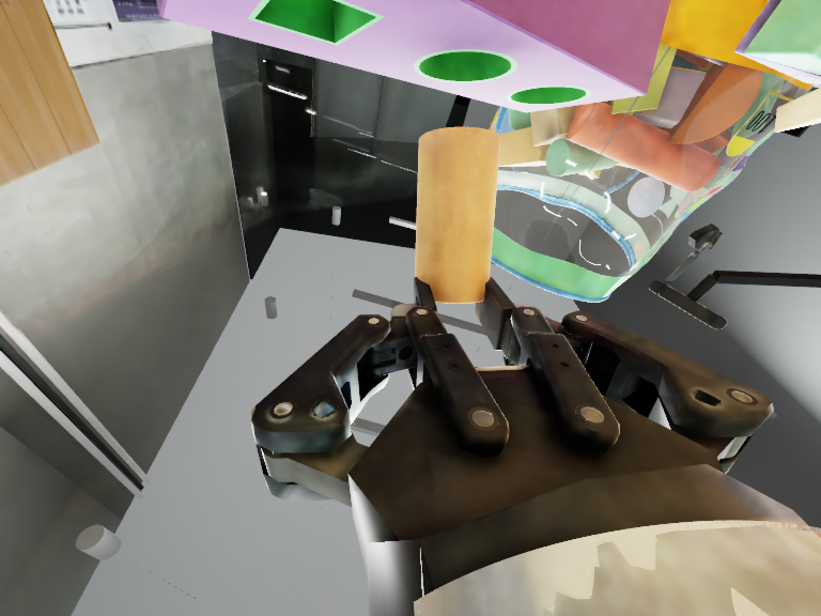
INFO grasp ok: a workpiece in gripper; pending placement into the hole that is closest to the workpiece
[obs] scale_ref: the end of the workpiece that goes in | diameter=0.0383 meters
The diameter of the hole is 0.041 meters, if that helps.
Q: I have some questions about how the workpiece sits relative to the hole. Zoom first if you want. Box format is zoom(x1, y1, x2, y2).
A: zoom(230, 30, 680, 480)
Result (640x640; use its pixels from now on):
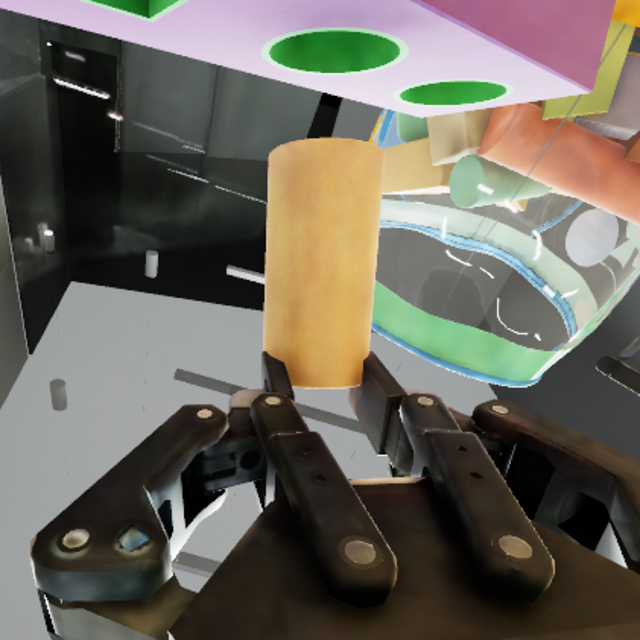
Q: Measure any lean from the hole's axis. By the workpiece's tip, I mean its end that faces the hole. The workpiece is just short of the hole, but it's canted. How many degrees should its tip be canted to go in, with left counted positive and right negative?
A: -2°
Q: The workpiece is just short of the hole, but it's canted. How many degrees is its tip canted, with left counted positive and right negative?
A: +2°
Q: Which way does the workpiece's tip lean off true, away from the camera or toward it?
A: Away
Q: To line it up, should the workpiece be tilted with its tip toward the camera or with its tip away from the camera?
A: Tilt it 8° with its tip toward the camera.
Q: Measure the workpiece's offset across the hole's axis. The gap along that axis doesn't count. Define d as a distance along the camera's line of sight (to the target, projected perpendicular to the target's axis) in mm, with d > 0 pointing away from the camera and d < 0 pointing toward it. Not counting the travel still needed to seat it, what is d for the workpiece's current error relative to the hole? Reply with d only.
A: -4.2
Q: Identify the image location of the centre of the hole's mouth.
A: (333, 54)
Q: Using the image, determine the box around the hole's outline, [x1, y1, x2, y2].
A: [269, 30, 400, 73]
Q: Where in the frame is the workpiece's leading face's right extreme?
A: (385, 154)
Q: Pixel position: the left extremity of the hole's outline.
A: (269, 55)
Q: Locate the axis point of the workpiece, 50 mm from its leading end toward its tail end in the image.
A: (318, 308)
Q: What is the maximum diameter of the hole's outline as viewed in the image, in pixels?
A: 131 px
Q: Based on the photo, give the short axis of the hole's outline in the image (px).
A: 42 px
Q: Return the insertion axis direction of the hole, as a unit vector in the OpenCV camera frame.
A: [0.03, -0.93, -0.37]
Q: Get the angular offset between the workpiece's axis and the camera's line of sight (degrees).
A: 76°
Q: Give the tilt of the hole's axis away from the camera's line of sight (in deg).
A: 75°
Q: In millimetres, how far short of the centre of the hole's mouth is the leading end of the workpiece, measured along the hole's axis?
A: 28.7 mm
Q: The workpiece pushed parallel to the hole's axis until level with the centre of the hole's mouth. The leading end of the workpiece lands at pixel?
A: (334, 50)
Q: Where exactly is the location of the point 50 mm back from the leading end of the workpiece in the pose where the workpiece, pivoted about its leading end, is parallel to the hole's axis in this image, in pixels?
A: (314, 306)
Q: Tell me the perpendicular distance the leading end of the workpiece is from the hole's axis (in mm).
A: 4.2 mm
